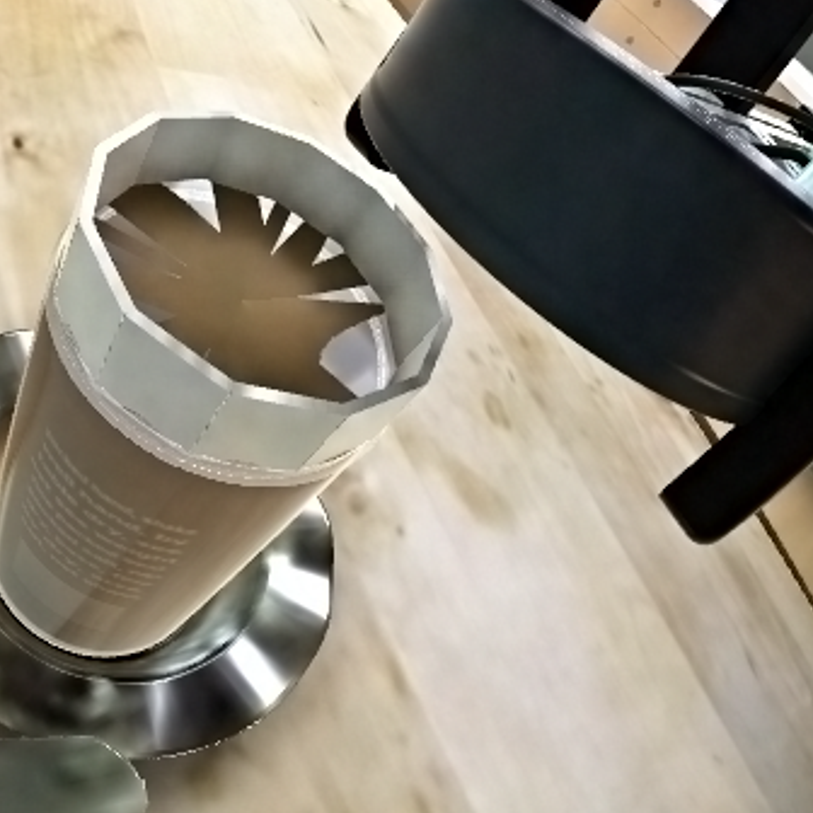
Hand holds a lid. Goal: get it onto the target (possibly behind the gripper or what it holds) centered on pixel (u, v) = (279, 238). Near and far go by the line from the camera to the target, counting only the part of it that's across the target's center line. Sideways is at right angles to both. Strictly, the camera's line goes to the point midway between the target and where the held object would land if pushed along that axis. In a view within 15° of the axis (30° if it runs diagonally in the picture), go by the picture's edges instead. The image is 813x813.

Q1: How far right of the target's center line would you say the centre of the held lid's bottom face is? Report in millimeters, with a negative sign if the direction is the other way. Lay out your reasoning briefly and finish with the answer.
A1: Leading end at (587, 233), target at (279, 238)
Gap along the axis ≈ 22.0 mm
Pushed straight on, it lands at (465, 364)
Its miss has a component of 226.0 px right
Scale that way ≈ 8.92 px/mm
Offset = 226.0 / 8.92 = 25.3 mm
So: +25.3
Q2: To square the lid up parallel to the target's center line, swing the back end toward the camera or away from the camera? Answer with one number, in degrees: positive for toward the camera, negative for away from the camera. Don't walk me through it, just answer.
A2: +10
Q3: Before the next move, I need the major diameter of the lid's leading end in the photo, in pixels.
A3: 527 px
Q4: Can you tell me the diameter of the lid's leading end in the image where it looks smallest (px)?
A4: 142 px
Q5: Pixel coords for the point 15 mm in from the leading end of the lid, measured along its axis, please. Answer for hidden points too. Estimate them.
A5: (677, 108)
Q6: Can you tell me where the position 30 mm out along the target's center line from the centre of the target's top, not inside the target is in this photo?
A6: (414, 18)
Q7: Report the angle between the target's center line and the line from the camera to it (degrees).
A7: 51 degrees
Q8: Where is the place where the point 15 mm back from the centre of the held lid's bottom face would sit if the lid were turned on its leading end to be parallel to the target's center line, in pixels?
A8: (684, 118)
